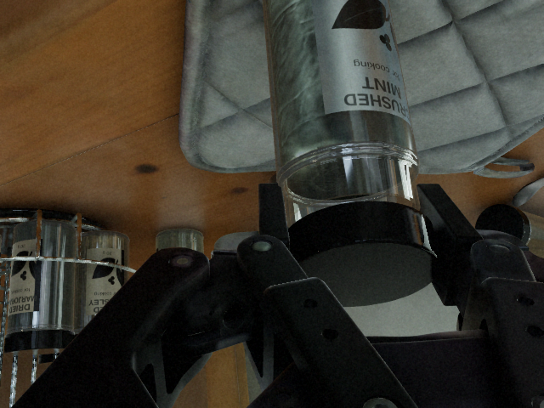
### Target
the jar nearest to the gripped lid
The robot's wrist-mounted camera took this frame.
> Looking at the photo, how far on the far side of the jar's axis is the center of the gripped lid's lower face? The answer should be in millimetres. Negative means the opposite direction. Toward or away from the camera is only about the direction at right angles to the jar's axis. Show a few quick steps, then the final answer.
Leading end at [355, 240], jar at [352, 217]
Gap along the axis ≈ 7.2 mm
Pushed straight on, it lands at [352, 218]
Its miss has a component of 0.8 px away from the camera
Scale that way ≈ 1.0 px/mm
Offset = 0.8 / 1.0 = 0.8 mm
So: 0.8

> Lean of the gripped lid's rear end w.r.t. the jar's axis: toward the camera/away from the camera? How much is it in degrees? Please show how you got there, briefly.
Leading end at [355, 240]
10 mm back along its center line: [360, 271]
If it were straight, that would be at [360, 273]
The difference has a component of 1.5 px toward the camera
At about 0.7 px/mm, that's 1.5 / 0.7 = 2.1 mm
Its rear end leans asin(2.1 / 10) = 12° that way, so its leading end points away from the camera
So: toward, 12°

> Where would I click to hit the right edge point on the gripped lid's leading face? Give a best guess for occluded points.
[433, 231]

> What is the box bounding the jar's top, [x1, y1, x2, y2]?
[285, 193, 420, 236]

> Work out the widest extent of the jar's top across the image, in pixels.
136 px

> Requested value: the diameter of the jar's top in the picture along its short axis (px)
41 px

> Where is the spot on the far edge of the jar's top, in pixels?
[354, 235]

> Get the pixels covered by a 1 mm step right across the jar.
3.3

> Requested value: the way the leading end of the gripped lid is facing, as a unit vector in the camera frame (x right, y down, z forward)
[-0.04, -0.84, 0.54]

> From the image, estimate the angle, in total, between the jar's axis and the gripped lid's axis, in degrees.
13°
